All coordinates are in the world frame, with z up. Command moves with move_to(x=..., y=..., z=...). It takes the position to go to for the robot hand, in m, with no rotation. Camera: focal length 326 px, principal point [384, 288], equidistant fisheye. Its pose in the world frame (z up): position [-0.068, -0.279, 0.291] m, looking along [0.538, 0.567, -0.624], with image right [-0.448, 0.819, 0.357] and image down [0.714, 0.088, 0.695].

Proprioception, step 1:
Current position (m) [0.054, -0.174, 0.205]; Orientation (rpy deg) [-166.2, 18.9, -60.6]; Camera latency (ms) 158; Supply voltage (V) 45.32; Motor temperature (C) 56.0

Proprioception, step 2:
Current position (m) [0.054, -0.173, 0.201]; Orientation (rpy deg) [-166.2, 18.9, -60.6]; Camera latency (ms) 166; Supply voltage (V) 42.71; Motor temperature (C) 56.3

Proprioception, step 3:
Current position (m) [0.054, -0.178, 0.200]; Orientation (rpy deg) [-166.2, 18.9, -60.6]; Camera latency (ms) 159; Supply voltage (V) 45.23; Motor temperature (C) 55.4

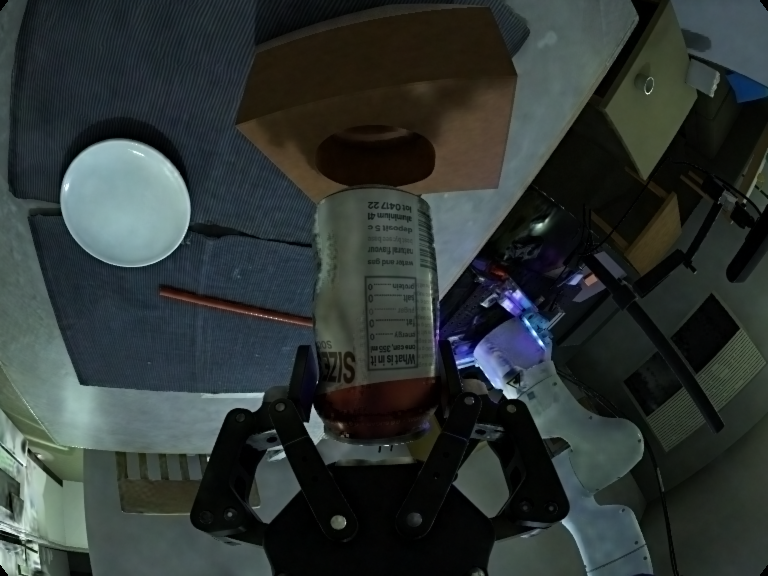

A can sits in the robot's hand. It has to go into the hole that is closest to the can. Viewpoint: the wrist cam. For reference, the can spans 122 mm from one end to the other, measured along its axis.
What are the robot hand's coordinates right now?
[0.054, -0.178, 0.200]
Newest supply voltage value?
45.23 V
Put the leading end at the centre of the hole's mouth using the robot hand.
move_to(x=0.035, y=-0.181, z=0.185)
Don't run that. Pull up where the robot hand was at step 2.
[0.054, -0.173, 0.201]
